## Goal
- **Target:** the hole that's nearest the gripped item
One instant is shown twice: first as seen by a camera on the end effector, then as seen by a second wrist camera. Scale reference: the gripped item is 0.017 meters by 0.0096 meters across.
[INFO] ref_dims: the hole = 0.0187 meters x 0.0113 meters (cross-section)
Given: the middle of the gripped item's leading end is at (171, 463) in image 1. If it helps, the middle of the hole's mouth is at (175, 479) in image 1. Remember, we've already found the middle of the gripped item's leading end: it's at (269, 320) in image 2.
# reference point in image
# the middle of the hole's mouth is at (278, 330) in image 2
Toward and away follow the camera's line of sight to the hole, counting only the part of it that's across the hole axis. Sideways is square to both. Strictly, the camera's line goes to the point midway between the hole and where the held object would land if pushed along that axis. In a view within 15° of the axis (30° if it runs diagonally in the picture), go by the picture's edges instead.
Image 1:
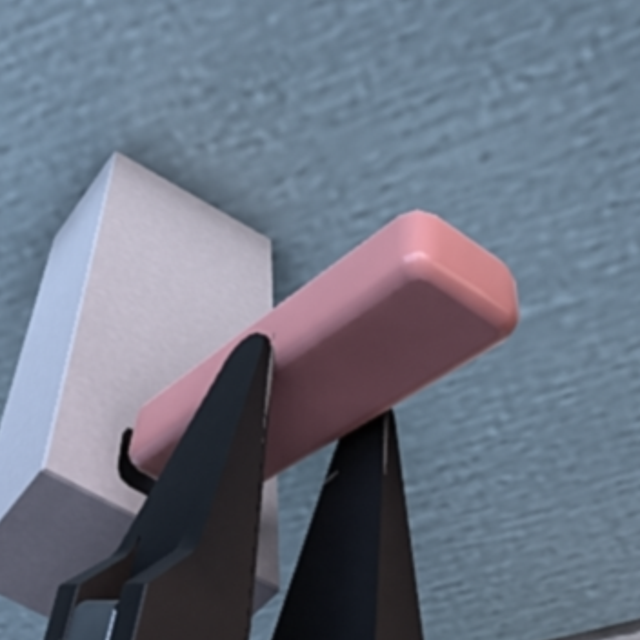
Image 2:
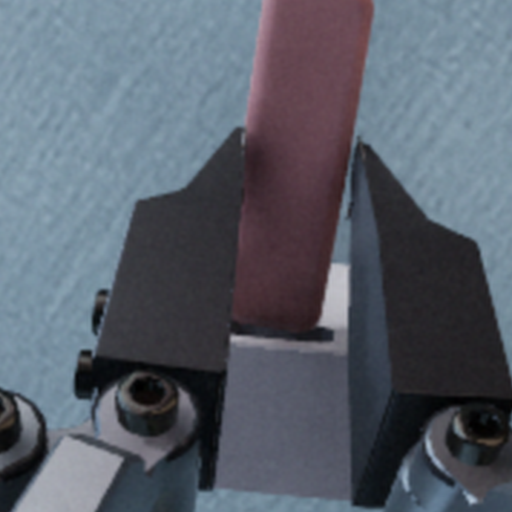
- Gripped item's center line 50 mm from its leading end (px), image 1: (425, 295)
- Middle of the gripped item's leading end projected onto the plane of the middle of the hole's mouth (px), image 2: (268, 329)

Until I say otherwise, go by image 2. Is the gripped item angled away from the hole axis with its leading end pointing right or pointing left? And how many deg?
Left, 4.5 deg
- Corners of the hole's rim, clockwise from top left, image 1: (123, 422), (230, 478), (229, 538), (115, 479)
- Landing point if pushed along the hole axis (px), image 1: (165, 469)
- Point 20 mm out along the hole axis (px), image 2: (287, 214)

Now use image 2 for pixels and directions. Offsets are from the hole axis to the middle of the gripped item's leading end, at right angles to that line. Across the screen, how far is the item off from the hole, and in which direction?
1.8 mm to the left

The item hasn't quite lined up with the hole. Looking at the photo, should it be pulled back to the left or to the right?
It should be pulled back to the right.

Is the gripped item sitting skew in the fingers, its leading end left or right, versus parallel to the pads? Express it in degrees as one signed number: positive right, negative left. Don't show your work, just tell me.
-1.2
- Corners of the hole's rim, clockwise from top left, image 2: (229, 318), (334, 327), (333, 343), (219, 333)

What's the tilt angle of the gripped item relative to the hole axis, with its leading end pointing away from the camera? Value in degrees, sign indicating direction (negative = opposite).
12.3
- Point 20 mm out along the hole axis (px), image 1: (254, 392)
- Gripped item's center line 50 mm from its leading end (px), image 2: (315, 25)

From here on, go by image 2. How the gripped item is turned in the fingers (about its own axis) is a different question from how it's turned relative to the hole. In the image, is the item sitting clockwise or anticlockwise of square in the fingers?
clockwise

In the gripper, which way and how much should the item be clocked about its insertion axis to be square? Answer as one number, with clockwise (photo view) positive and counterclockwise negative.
-4.8°
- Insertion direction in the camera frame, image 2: [-0.07, 1.00, -0.03]

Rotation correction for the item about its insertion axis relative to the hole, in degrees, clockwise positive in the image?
+2.0

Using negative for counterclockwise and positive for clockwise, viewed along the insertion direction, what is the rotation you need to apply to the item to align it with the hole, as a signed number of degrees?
+2.0°
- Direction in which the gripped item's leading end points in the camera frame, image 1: [-0.55, 0.55, 0.63]

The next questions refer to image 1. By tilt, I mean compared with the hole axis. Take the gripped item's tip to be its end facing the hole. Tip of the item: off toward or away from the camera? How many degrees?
Away, 8.5°

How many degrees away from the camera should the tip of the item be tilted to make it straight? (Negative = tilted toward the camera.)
-8.5°
